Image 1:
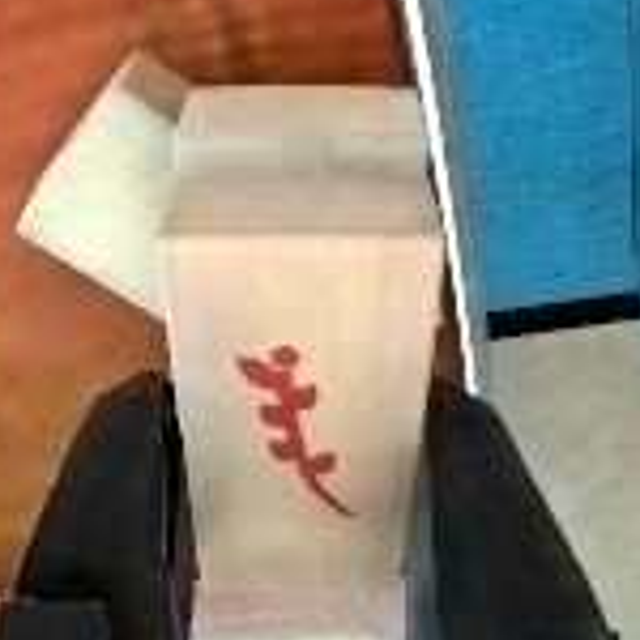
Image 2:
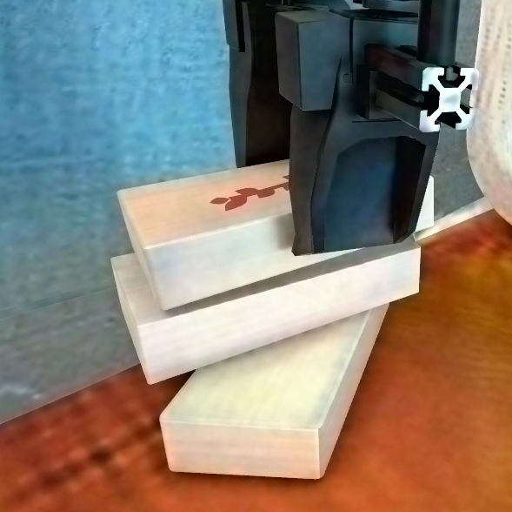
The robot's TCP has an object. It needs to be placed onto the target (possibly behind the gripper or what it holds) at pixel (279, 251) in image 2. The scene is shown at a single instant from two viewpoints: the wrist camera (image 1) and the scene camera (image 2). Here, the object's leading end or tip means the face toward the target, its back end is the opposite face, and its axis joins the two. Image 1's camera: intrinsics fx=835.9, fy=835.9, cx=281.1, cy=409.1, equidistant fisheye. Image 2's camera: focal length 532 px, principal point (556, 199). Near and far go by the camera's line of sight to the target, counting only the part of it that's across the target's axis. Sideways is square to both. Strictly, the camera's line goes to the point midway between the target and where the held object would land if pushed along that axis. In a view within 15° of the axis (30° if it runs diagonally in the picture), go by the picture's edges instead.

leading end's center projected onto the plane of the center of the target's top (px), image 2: (296, 247)
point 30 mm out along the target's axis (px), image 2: (272, 133)
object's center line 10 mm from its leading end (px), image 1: (301, 427)
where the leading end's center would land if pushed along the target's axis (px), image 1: (301, 360)
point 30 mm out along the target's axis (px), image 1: (296, 519)
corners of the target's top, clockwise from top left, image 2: (107, 254), (370, 203), (422, 248), (134, 327)
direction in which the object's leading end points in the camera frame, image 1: [0.02, -0.67, 0.74]
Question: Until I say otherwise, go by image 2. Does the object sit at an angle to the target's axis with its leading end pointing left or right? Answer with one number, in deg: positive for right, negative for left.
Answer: 4
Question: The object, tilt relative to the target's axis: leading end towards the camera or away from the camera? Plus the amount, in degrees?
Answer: 0 degrees
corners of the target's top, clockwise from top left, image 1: (169, 136), (433, 138), (394, 483), (210, 480)
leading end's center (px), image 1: (301, 376)
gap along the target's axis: 3.2 mm
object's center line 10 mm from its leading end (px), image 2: (290, 199)
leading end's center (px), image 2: (295, 236)
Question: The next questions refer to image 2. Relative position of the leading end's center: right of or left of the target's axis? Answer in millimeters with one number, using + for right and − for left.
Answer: 3.8
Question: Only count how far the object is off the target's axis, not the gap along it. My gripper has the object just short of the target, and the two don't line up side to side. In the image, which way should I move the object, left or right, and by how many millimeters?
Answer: Left, 3.8 mm
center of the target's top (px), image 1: (302, 339)
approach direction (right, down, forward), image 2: [-0.15, 0.90, 0.40]
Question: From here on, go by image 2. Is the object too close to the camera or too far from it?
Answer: Too far
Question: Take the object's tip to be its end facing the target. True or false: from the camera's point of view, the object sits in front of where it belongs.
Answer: False
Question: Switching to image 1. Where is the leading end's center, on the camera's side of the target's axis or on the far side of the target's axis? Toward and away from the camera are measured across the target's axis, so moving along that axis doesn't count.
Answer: far side
